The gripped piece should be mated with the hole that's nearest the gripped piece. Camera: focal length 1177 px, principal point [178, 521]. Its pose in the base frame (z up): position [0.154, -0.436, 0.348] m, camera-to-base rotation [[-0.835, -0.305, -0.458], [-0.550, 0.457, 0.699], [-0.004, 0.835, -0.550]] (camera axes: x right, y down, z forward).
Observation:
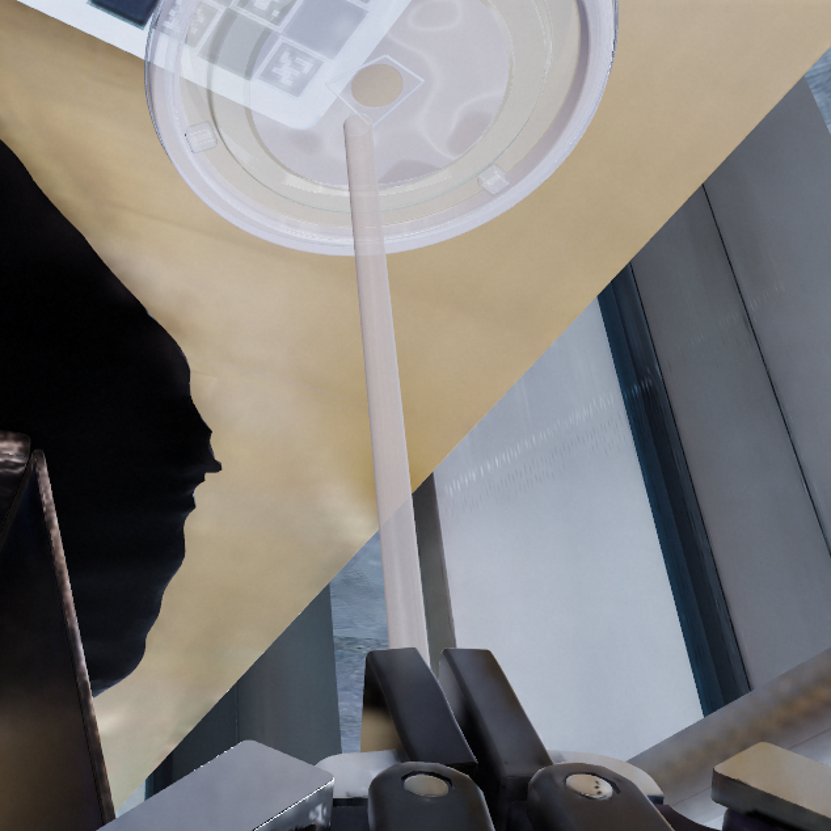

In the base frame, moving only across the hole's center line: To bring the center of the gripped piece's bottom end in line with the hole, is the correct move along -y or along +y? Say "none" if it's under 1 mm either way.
none
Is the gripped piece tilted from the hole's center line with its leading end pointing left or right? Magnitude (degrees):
1° right
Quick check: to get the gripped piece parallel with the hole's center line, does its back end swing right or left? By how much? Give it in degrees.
1° right
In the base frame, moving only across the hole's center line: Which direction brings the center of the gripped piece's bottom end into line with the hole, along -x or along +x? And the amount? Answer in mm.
5.8 mm -x
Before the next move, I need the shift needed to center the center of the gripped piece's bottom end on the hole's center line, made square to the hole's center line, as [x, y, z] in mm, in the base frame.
[-5.8, 0.2, 0.0]
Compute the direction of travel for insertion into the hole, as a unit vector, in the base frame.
[0.00, 0.00, -1.00]
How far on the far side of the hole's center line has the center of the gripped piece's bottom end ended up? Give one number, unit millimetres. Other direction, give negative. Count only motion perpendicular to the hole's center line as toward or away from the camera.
-4.4
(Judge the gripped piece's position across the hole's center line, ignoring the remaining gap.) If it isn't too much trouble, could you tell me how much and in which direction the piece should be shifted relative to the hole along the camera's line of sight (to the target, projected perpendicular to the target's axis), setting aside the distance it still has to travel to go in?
4.4 mm away from the camera
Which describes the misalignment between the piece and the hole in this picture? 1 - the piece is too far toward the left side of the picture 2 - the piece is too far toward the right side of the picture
1
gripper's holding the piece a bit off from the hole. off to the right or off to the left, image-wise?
to the left
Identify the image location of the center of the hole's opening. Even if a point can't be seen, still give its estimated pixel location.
[371, 92]
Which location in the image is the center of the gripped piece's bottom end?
[357, 124]
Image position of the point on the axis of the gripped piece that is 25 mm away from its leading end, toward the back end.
[365, 206]
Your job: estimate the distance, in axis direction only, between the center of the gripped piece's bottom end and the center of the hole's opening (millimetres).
15.1
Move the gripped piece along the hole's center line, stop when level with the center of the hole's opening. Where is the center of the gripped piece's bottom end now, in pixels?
[351, 79]
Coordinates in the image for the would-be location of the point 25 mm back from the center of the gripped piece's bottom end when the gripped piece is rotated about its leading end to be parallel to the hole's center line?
[367, 206]
